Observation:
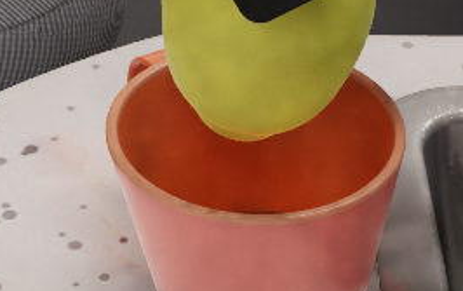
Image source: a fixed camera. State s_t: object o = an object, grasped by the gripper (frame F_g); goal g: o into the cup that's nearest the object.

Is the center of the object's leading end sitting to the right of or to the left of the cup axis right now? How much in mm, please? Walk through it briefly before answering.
Lower end at (235, 125), cup at (258, 125)
Gap along the axis ≈ 0.6 mm
Pushed straight in, it lands at (235, 127)
Its miss has a component of 23.2 px left
Scale that way ≈ 5.21 px/mm
Offset = 23.2 / 5.21 = 4.5 mm
So: Left, 4.5 mm

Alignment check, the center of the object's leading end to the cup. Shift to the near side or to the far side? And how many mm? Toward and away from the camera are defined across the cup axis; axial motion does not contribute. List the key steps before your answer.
Lower end at (235, 125), cup at (258, 125)
Gap along the axis ≈ 0.6 mm
Pushed straight in, it lands at (235, 127)
Its miss has a component of 2.4 px to the near side
Scale that way ≈ 3.08 px/mm
Offset = 2.4 / 3.08 = 0.8 mm
So: Far side, 0.8 mm

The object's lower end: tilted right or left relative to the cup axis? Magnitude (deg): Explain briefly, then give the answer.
Lower end at (235, 125)
20 mm back along its center line: (255, 43)
If it were straight, that would be at (232, 38)
The difference has a component of 22.8 px right
At about 5.48 px/mm, that's 22.8 / 5.48 = 4.2 mm
Its top leans asin(4.2 / 20) = 12° that way, so its lower end points left
So: Left, 12 degrees

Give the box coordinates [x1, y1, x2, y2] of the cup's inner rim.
[118, 48, 395, 213]

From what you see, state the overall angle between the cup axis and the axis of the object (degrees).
12 degrees
